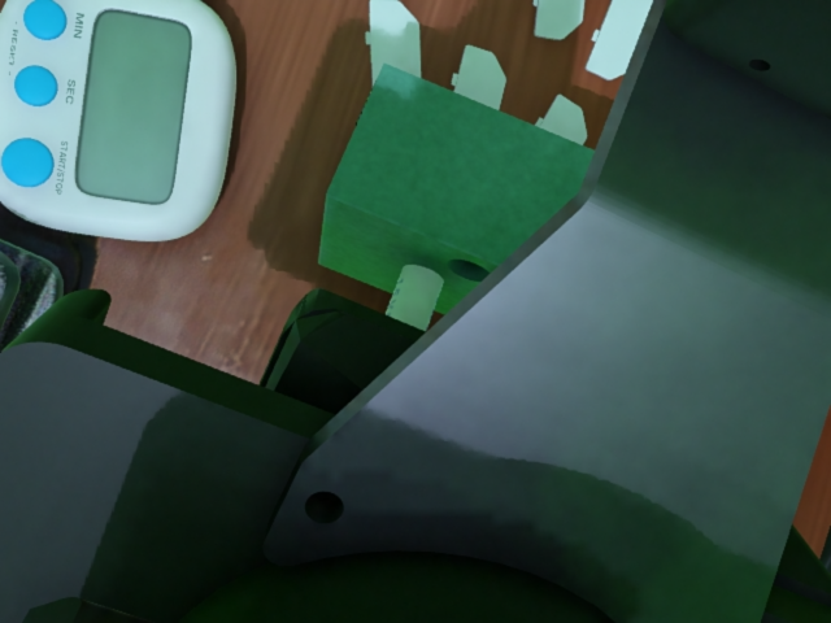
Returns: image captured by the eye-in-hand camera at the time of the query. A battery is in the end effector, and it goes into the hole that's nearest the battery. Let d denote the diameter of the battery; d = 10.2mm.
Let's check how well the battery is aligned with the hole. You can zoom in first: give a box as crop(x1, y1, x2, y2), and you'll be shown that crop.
crop(320, 180, 550, 410)
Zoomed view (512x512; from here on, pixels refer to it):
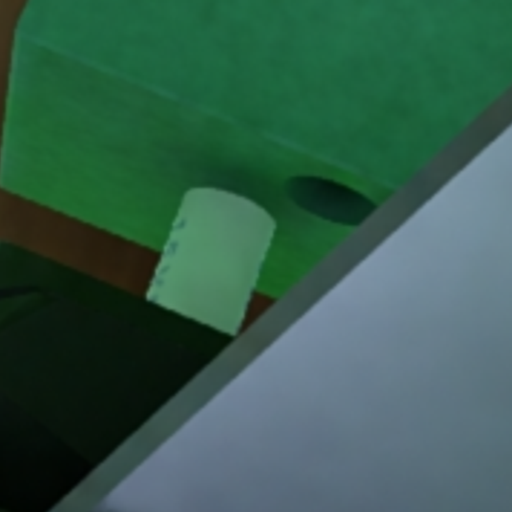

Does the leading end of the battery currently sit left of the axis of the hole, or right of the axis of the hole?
Left

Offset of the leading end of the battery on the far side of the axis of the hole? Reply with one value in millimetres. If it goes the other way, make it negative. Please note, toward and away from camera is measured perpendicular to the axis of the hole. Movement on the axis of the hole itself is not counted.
4.9

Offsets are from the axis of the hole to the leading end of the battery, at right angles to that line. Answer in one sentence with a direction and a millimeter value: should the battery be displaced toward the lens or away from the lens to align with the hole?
It should be displaced 4.9 mm toward the lens.

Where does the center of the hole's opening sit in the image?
(331, 201)

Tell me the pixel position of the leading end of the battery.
(231, 207)

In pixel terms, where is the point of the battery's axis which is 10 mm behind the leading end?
(200, 290)

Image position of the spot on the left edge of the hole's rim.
(282, 183)

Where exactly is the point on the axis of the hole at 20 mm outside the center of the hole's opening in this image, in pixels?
(268, 375)

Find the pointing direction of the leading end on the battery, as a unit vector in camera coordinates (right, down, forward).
[0.33, -0.89, 0.31]

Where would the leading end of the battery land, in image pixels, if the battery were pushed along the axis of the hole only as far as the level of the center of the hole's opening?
(239, 185)

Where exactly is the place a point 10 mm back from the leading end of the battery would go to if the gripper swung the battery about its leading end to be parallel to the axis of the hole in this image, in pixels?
(199, 290)

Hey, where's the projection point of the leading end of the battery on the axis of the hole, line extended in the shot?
(323, 224)
